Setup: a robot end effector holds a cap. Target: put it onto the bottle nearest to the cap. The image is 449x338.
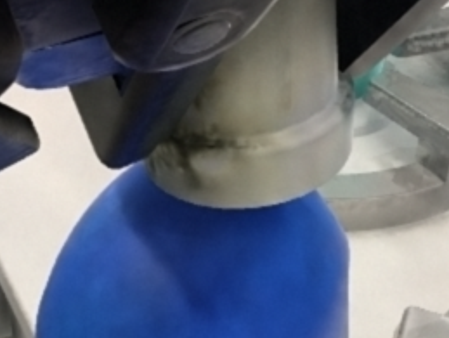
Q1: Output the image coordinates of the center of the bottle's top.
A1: [192, 185]
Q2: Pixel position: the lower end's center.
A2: [245, 148]
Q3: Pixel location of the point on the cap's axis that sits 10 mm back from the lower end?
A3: [242, 69]
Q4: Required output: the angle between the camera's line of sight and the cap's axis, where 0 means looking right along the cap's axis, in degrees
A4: 58.4°
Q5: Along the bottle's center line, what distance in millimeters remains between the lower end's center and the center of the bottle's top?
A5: 4.7 mm
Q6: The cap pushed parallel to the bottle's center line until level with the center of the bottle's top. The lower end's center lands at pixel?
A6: [243, 181]
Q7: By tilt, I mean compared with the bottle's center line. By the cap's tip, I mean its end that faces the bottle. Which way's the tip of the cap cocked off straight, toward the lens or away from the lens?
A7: Toward
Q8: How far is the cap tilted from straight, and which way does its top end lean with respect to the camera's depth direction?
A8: 2.2 degrees, top end away from the camera
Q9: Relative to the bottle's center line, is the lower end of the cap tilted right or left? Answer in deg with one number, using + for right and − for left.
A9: 5.1
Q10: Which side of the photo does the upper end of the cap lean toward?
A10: The left.
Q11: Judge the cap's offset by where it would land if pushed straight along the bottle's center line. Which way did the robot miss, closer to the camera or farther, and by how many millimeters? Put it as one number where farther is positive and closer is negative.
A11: +1.1 mm
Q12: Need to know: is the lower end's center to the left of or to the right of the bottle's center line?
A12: Right
